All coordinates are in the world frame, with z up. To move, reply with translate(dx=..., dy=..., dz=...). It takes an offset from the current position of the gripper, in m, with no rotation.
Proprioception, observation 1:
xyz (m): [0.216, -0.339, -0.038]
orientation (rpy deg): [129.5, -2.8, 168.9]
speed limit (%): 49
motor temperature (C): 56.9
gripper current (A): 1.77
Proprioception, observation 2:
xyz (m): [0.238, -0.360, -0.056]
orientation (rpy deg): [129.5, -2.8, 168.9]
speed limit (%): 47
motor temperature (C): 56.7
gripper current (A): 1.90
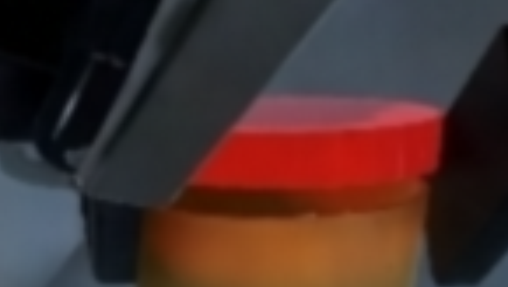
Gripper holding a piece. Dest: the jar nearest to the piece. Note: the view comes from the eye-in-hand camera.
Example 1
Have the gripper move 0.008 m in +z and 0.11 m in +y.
translate(dx=0.000, dy=0.110, dz=0.008)
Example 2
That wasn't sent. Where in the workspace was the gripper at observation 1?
[0.216, -0.339, -0.038]
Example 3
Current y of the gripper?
-0.360 m
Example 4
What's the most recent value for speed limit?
47%
